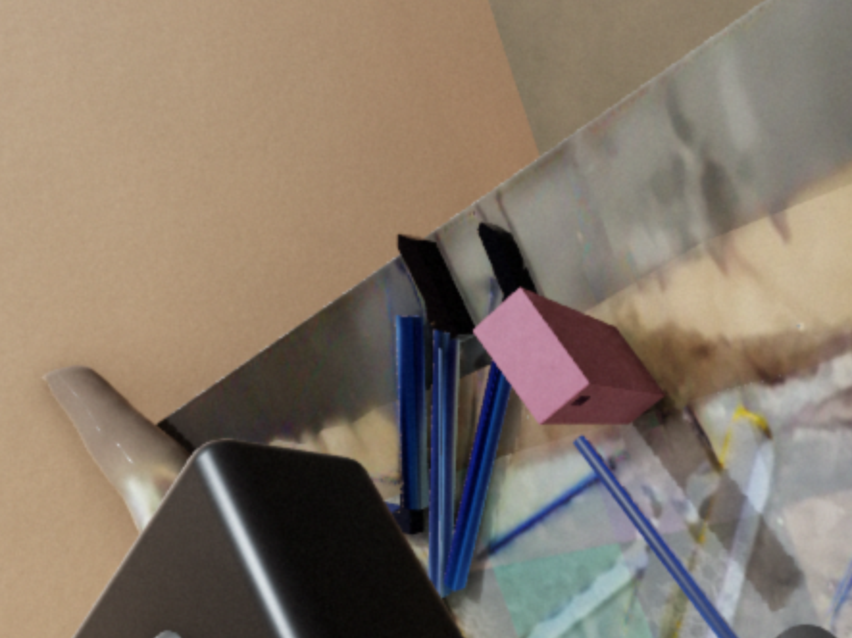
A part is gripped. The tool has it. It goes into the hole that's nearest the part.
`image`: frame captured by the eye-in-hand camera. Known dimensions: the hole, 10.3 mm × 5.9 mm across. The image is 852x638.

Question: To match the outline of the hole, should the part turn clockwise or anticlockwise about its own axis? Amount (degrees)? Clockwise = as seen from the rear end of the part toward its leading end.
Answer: Hard to tell from this view: probably between 16° clockwise and 20° anticlockwise. A closer look or another angle would help.

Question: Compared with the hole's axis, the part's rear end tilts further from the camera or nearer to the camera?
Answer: Nearer

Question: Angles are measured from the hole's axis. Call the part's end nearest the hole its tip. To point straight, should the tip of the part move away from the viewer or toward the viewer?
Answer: toward

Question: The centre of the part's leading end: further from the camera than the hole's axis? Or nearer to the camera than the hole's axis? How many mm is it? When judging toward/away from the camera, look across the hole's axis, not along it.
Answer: Hard to tell from this view: probably between 12.0 mm nearer and 1.0 mm nearer. I'd look again from closer, or from another side.

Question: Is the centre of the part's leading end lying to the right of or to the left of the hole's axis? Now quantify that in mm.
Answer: 8.3 mm left

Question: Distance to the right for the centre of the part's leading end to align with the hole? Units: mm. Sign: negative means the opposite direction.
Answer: 8.3

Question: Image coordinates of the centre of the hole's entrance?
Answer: (580, 401)

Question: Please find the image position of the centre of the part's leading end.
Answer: (582, 443)

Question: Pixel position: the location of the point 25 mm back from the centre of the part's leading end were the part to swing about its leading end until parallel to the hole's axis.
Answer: (623, 499)

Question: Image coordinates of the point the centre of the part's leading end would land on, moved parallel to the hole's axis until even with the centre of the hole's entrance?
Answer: (558, 410)
